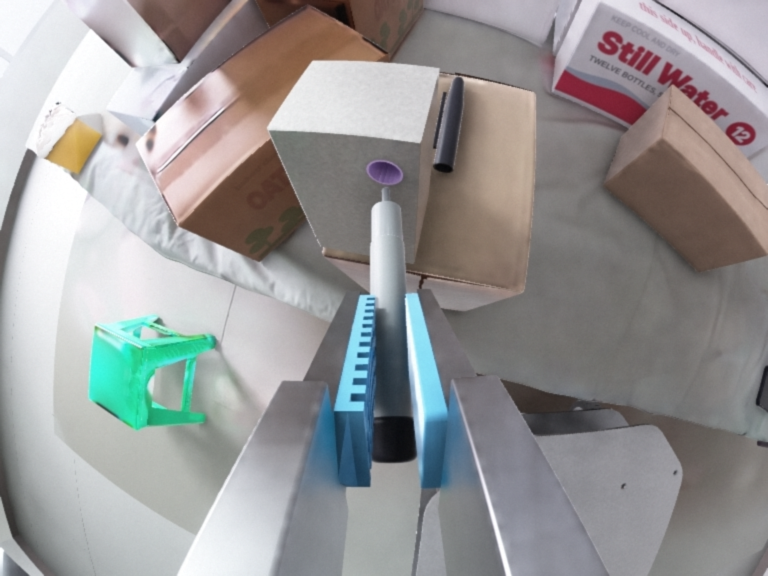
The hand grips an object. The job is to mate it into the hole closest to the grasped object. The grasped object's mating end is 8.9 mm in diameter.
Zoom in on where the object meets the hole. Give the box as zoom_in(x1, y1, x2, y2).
zoom_in(320, 140, 450, 270)
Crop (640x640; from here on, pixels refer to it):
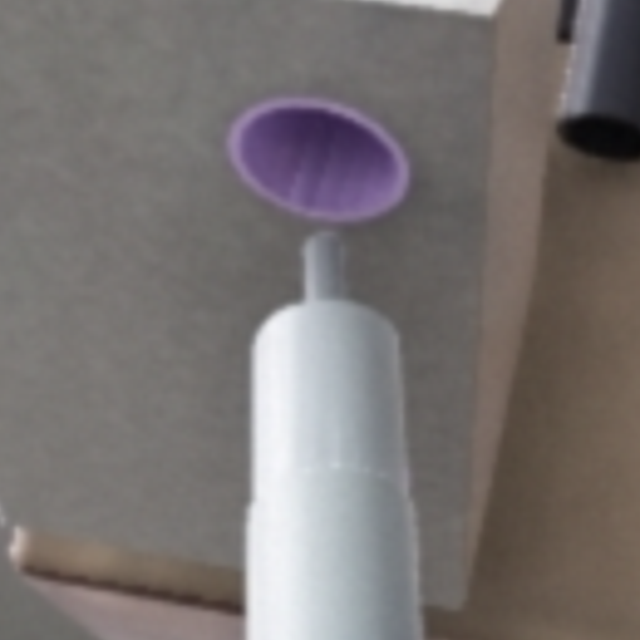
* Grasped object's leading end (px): (323, 236)
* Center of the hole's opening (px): (318, 161)
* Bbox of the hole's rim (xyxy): [238, 106, 398, 213]
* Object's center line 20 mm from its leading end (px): (331, 484)
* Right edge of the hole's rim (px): (397, 185)
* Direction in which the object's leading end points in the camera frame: [-0.02, -0.90, 0.44]
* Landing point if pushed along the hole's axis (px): (334, 202)
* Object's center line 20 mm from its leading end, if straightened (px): (248, 494)
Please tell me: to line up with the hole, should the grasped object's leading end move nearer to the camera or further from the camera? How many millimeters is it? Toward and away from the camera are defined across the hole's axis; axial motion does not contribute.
3.7 mm nearer
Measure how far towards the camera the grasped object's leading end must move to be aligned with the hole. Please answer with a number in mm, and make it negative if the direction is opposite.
3.7
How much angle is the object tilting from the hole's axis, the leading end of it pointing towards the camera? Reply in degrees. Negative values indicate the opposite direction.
-9
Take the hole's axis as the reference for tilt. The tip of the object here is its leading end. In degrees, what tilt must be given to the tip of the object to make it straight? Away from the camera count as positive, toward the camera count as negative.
-9°
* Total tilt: 16°
